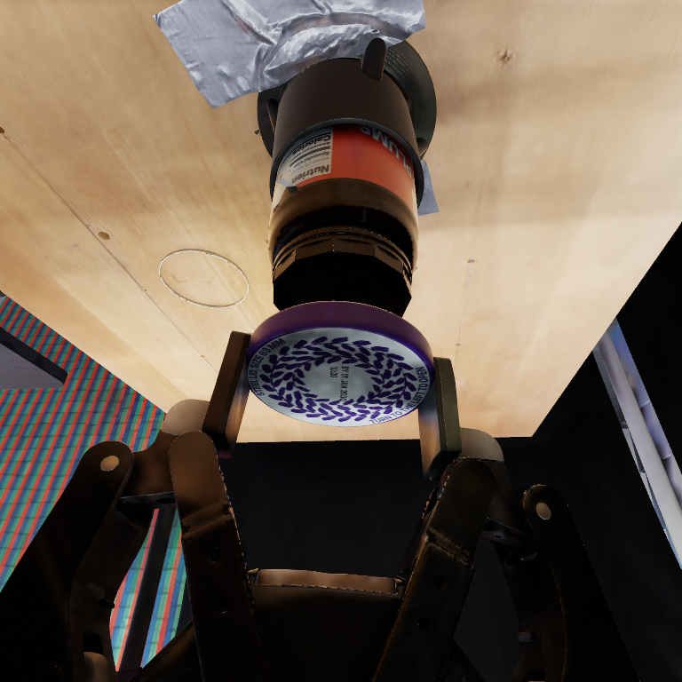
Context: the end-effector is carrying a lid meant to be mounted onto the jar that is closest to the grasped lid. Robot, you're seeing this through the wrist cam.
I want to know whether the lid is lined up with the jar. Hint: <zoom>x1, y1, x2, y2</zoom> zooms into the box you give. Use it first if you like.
<zoom>190, 110, 520, 440</zoom>
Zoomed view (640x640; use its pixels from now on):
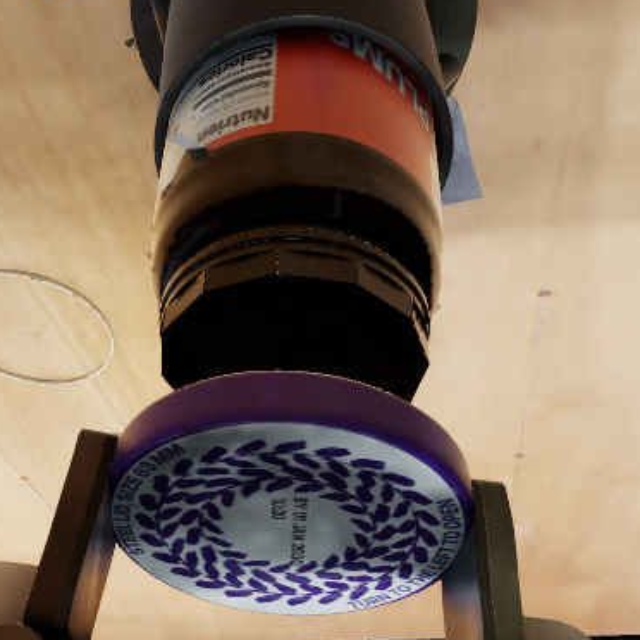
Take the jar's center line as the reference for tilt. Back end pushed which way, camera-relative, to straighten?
Away from the camera.
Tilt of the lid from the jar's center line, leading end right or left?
right
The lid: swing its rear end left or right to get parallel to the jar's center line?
right
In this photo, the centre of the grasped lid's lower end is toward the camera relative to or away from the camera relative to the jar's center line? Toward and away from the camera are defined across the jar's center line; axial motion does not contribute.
toward
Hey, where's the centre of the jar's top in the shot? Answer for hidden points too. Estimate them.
(293, 369)
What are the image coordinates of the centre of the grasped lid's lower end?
(290, 489)
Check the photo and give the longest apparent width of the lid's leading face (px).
357 px
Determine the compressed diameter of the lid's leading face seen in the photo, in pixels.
205 px
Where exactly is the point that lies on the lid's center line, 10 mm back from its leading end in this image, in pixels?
(286, 535)
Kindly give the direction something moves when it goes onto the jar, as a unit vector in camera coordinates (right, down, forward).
[0.03, -0.85, 0.53]
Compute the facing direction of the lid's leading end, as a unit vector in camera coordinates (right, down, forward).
[0.06, -0.79, 0.60]
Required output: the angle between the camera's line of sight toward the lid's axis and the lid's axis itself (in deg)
55.8 degrees
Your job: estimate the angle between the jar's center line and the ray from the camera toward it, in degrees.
52.2 degrees
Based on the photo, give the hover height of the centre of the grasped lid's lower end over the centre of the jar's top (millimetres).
36 mm
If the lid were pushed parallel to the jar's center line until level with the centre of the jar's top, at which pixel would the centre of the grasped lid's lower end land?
(295, 340)
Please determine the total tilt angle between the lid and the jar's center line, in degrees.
5.3 degrees
